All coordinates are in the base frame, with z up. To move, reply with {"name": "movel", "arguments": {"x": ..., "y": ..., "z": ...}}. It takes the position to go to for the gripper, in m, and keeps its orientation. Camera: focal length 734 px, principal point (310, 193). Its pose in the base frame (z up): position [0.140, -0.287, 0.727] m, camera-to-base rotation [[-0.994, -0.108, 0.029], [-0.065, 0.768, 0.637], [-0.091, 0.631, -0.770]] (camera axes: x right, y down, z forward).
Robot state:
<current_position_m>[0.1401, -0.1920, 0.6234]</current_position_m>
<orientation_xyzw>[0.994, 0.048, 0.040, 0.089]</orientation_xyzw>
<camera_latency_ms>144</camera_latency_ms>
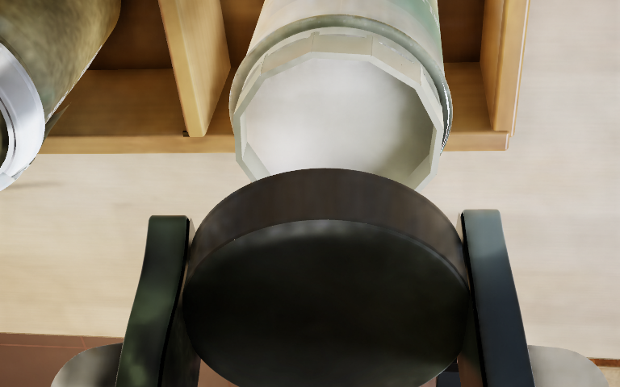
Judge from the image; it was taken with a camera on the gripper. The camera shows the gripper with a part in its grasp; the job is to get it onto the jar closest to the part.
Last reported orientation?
[0.994, 0.048, 0.040, 0.089]
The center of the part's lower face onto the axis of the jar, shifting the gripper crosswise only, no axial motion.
{"name": "movel", "arguments": {"x": 0.1408, "y": -0.1995, "z": 0.6234}}
